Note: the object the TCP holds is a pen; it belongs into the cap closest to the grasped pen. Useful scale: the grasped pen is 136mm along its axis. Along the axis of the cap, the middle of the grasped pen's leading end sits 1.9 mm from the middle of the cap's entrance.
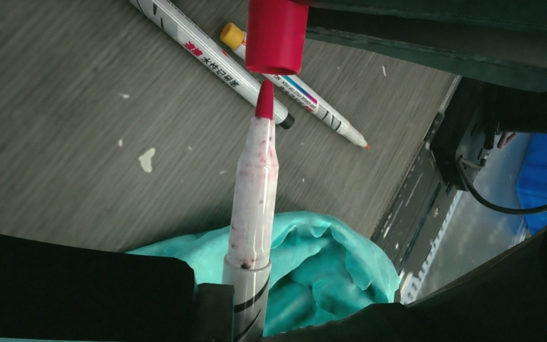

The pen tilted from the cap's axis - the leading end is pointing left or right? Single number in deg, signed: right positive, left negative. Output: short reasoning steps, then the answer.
Leading end at (267, 79)
50 mm back along its center line: (241, 318)
If it were straight, that would be at (246, 319)
The difference has a component of 5.0 px left
At about 4.64 px/mm, that's 5.0 / 4.64 = 1.1 mm
Its back end leans asin(1.1 / 50) = 1° that way, so its leading end points right
=> 1
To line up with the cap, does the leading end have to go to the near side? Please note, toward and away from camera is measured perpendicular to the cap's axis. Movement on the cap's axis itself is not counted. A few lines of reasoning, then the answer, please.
Leading end at (267, 79), cap at (272, 70)
Gap along the axis ≈ 1.9 mm
Pushed straight in, it lands at (268, 68)
Its miss has a component of 1.6 px to the near side
Scale that way ≈ 0.84 px/mm
Offset = 1.6 / 0.84 = 1.9 mm
=> no
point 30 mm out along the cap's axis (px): (258, 219)
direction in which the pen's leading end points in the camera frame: [0.12, -0.98, -0.17]
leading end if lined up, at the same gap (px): (271, 81)
